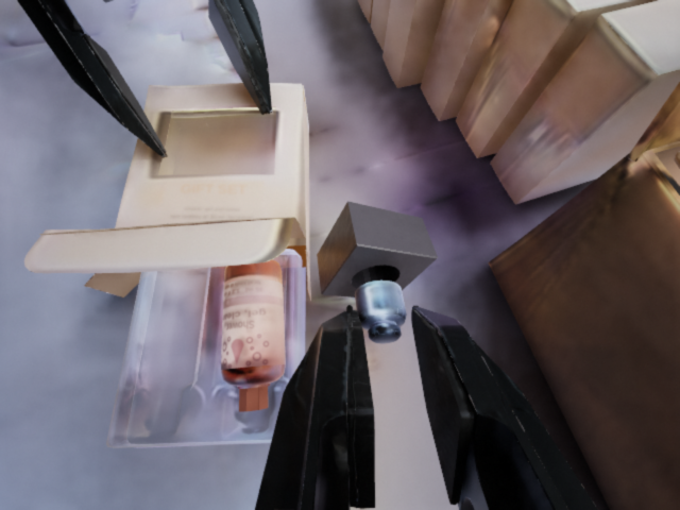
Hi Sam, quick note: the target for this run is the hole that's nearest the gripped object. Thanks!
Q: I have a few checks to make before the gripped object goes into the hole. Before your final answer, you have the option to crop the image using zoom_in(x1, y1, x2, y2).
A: zoom_in(310, 230, 440, 360)
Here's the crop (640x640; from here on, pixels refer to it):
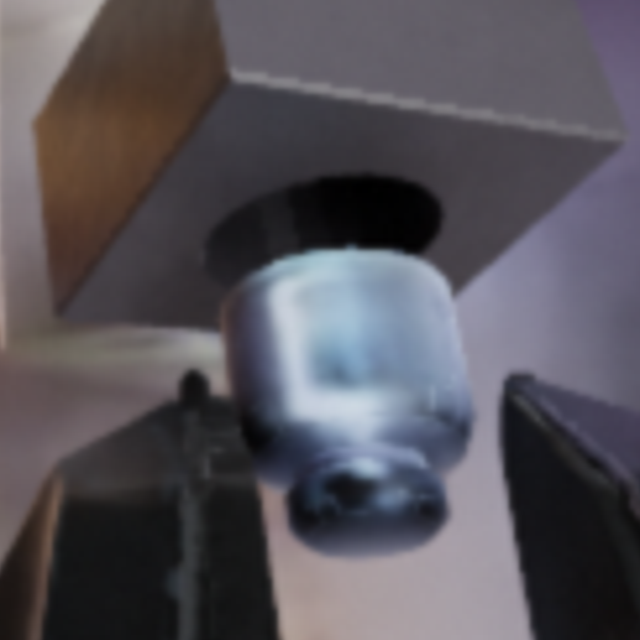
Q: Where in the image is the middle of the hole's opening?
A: (322, 240)
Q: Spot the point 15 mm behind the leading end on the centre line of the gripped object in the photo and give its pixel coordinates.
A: (363, 491)
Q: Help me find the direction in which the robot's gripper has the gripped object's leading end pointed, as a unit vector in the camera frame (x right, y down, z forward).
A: [-0.06, -0.79, 0.61]
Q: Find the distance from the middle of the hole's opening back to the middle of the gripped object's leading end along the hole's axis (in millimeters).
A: 6.4 mm
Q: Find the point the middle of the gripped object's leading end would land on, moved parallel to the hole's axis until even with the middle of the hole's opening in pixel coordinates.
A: (317, 235)
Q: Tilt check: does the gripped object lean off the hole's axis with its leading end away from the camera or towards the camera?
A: Away
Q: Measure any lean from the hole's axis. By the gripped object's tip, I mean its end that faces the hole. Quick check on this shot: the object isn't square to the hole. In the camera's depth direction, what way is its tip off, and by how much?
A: Away from the camera, 2.5°
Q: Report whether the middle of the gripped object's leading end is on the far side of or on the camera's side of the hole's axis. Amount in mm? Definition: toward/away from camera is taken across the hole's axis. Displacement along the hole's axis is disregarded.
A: Camera's side, 0.9 mm
